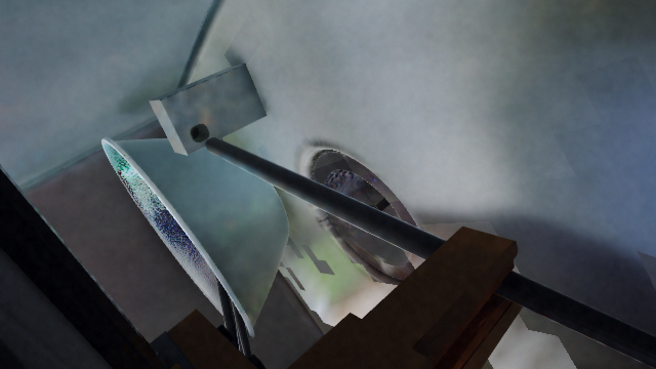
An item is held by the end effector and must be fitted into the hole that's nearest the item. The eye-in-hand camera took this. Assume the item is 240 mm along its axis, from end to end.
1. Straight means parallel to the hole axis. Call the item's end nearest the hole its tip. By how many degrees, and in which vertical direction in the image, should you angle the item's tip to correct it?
6° down
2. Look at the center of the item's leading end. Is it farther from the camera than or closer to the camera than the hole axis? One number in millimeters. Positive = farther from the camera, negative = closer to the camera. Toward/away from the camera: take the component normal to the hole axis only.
-1.9
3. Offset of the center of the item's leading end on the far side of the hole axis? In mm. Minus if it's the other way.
-1.9
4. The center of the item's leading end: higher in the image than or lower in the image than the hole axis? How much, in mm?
5.4 mm lower
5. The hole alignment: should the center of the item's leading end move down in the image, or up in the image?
Up
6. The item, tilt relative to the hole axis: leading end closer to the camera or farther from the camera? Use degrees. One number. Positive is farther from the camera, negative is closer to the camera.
-1
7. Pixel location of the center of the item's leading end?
[212, 144]
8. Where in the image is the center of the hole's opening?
[199, 133]
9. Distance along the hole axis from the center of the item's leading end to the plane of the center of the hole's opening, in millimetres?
27.9 mm
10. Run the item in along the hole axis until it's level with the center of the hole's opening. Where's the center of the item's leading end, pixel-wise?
[195, 141]
